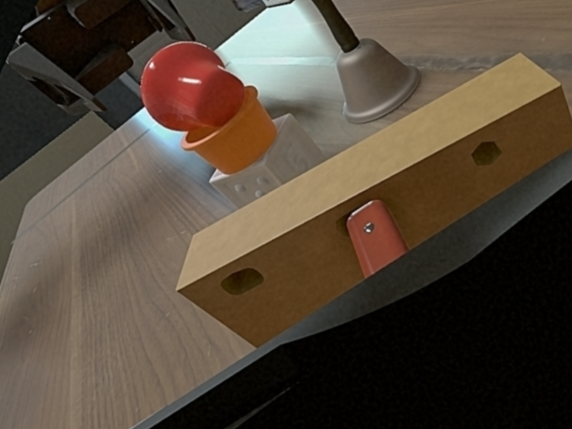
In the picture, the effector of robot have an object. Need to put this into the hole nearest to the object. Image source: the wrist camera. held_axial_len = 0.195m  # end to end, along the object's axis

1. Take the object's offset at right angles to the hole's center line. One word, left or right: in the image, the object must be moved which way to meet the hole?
left
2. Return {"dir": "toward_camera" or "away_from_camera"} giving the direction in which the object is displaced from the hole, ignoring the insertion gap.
{"dir": "toward_camera"}
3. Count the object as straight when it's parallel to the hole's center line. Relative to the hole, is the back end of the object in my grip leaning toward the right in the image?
Yes
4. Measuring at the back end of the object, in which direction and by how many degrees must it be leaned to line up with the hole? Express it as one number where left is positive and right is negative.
+8.3°
